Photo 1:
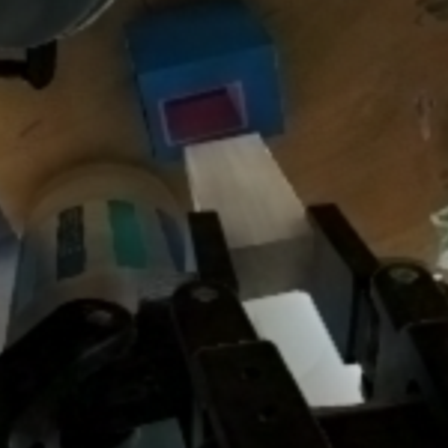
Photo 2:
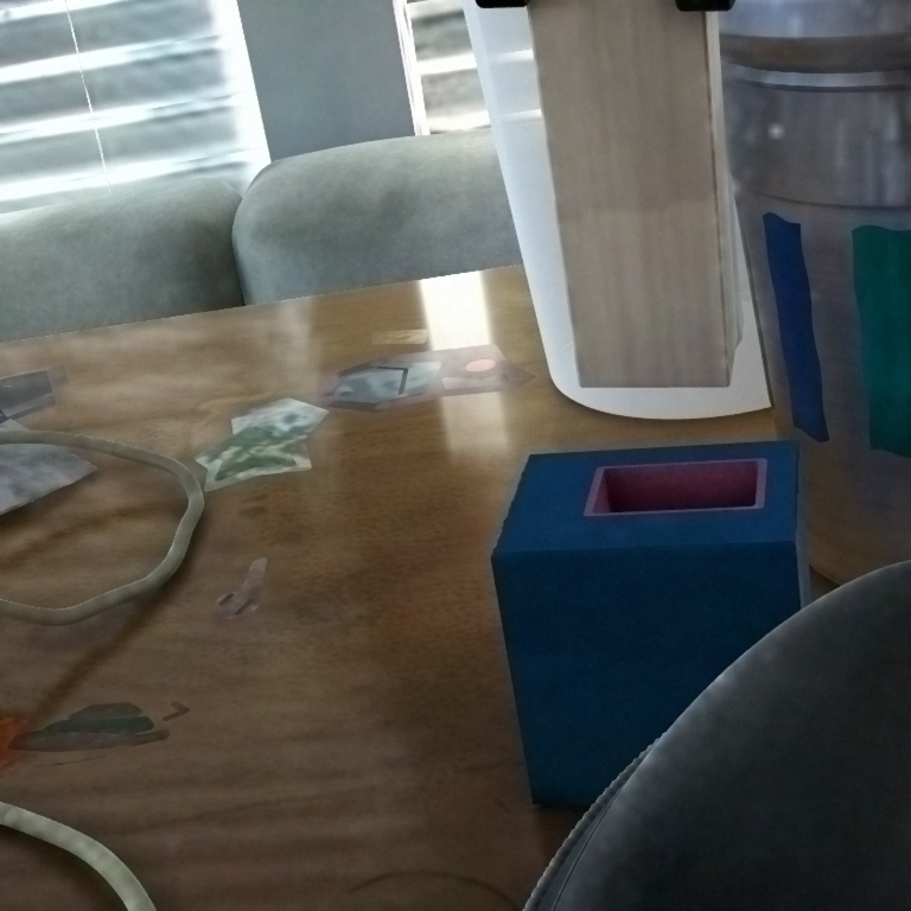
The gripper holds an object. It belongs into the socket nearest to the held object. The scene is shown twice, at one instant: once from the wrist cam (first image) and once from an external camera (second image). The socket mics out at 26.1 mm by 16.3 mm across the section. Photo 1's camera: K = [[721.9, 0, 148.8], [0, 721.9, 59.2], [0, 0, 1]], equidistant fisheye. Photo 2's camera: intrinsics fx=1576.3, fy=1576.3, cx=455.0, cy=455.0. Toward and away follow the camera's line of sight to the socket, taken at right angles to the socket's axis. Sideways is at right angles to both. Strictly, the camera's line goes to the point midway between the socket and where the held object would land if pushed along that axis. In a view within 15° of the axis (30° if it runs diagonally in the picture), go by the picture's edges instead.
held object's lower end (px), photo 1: (223, 160)
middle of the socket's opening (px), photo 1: (203, 114)
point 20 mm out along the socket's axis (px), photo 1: (215, 143)
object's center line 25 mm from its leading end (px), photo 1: (235, 189)
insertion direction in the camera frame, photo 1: [-0.12, -0.39, 0.91]
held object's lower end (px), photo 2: (658, 362)
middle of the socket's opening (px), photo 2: (676, 486)
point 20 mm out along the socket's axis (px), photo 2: (663, 375)
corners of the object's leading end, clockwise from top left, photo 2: (591, 338), (737, 336), (730, 389), (578, 389)
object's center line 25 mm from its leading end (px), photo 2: (645, 230)
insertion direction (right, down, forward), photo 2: [0.16, 0.90, 0.41]
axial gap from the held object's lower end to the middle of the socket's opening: 19.0 mm
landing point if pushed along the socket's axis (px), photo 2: (670, 466)
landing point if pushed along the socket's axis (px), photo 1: (211, 132)
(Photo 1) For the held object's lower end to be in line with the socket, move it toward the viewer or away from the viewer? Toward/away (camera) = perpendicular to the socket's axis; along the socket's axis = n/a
toward
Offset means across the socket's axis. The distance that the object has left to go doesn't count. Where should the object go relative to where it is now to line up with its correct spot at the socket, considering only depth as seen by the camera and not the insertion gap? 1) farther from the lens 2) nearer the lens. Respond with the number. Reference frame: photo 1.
2
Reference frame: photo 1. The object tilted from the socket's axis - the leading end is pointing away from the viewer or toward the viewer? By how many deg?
12.4° away
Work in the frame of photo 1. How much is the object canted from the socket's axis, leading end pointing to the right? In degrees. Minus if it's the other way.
0.1
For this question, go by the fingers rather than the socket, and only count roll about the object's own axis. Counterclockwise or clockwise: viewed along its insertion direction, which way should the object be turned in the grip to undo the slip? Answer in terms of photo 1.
It should be turned clockwise in the grip.
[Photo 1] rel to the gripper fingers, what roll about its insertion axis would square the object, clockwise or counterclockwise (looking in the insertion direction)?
clockwise
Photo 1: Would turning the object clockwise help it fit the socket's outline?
No.
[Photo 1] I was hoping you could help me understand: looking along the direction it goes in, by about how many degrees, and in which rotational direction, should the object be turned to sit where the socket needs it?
2.5° counterclockwise
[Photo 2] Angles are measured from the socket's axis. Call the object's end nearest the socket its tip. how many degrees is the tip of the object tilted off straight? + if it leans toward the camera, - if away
-12.4°
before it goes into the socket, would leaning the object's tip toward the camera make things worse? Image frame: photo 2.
no
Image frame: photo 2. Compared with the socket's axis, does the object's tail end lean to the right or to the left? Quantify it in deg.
0.8° right
